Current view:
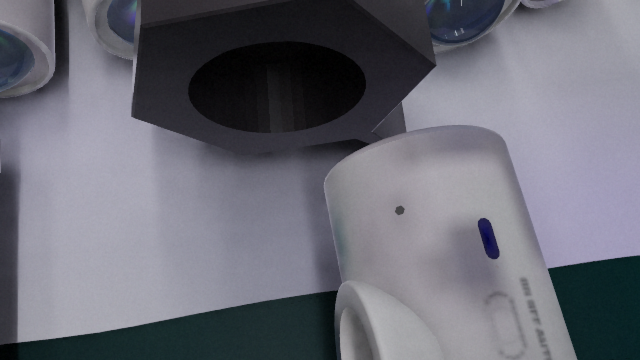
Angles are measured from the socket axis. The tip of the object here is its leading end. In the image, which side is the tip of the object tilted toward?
Left
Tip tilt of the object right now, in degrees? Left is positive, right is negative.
+4.9°
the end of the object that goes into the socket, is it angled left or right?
left
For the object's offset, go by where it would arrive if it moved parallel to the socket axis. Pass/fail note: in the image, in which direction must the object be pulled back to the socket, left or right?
Left
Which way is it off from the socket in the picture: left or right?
Right
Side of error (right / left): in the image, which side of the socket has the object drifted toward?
Right
